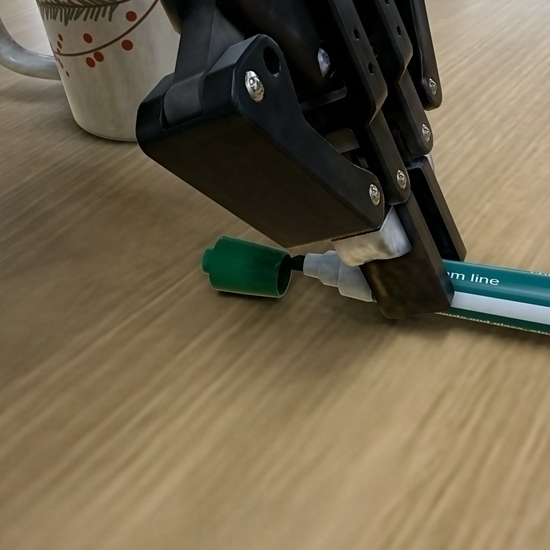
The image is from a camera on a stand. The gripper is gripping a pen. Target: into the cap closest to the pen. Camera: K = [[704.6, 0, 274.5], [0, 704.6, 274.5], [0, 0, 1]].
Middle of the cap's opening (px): (284,274)
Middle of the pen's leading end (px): (288,262)
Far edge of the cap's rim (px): (290,275)
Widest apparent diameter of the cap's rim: 41 px
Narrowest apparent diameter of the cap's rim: 12 px
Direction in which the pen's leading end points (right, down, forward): [-0.93, -0.16, 0.33]
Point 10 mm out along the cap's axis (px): (313,280)
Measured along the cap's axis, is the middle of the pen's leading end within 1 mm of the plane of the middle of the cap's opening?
Yes
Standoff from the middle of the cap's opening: 0.2 mm
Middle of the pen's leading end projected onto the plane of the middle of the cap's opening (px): (288,262)
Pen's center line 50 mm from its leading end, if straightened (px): (440,289)
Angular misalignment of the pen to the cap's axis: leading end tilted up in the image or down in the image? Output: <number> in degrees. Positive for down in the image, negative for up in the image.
1
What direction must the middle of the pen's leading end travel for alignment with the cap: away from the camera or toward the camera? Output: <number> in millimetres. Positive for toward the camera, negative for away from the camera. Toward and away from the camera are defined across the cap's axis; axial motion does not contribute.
1.6
